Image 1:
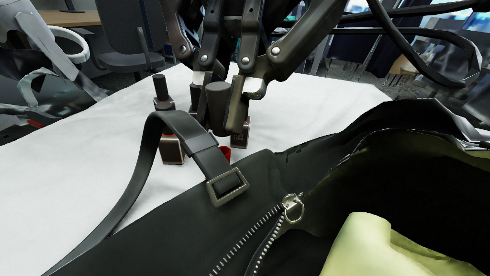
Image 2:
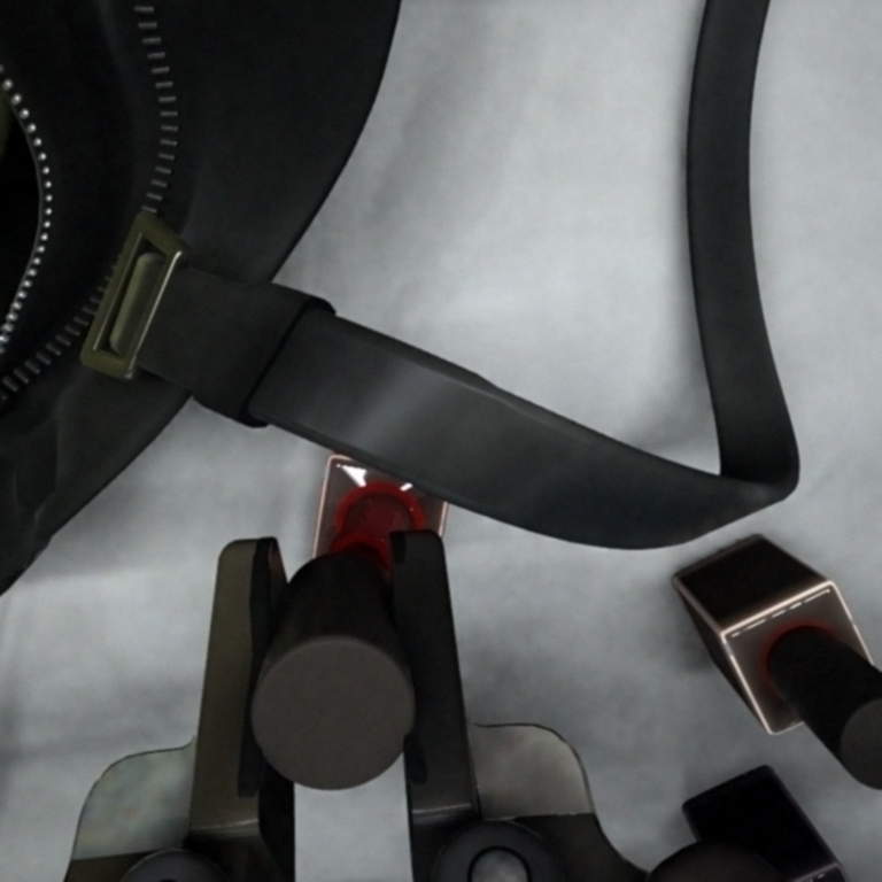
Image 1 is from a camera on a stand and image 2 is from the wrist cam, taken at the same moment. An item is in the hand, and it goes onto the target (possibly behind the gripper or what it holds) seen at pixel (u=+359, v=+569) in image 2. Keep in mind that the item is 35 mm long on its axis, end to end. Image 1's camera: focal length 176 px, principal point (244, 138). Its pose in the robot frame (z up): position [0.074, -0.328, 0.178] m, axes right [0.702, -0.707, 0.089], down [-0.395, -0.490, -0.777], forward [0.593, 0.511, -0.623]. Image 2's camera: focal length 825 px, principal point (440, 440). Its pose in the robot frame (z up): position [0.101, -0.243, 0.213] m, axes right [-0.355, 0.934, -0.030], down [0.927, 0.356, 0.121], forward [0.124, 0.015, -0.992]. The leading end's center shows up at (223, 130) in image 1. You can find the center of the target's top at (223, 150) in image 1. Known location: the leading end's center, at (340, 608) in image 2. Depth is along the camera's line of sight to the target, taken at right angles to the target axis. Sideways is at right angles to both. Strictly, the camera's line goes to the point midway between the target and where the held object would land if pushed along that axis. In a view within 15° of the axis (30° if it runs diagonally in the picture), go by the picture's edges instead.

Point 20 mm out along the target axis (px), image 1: (223, 131)
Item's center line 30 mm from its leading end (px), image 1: (219, 92)
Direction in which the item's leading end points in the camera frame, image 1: [0.03, 0.81, 0.59]
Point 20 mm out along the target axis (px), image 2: (341, 606)
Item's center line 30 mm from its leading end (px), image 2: (335, 695)
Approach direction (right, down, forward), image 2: [0.03, -0.12, 0.99]
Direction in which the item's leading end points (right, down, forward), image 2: [-0.10, -0.12, 0.99]
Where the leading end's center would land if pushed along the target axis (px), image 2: (359, 568)
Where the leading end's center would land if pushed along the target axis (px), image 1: (223, 150)

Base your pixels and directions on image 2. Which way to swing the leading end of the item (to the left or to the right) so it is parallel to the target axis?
Right

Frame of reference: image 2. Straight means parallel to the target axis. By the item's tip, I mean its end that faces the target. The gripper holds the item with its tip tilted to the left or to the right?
The tip is tilted to the left.

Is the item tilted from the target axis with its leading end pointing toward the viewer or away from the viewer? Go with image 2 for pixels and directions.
Away

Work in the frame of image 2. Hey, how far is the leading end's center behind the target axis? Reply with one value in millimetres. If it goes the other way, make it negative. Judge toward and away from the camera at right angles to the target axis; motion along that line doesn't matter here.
0.0

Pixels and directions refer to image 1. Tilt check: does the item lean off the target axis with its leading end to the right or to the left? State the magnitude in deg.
Right, 7°
